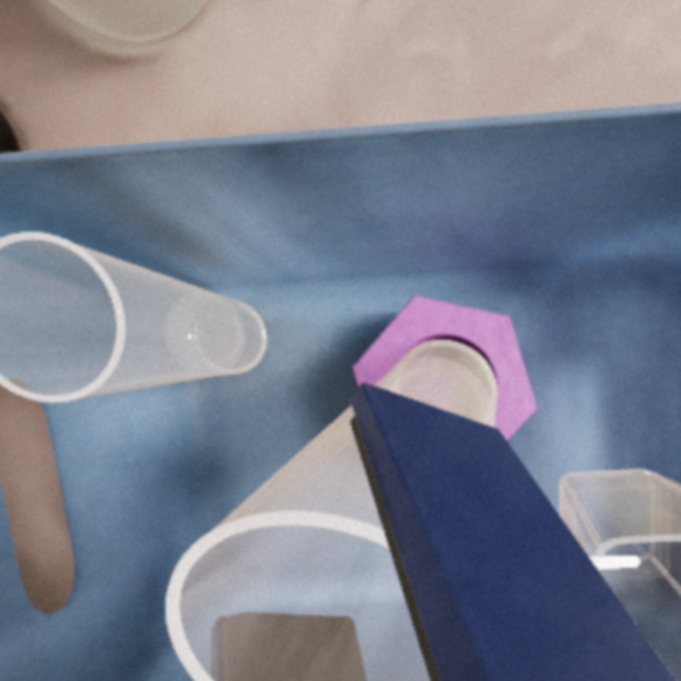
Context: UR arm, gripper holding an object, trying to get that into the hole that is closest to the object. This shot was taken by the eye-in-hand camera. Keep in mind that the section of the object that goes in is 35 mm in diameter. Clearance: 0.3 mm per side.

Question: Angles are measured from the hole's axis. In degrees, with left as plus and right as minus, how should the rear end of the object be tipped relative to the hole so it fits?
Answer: -4.5°
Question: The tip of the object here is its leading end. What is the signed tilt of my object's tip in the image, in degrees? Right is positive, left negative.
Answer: 4.5°
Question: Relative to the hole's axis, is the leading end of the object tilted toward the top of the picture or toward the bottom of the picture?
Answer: Up
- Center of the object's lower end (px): [445, 390]
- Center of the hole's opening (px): [444, 388]
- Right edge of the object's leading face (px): [497, 392]
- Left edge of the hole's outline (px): [391, 388]
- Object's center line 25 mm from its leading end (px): [431, 421]
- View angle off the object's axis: 22.0°
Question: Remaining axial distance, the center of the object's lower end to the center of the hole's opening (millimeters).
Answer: Can't tell exactly from nearly end-on: probably 0 to 10 mm. A side view would help.
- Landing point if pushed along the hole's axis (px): [446, 389]
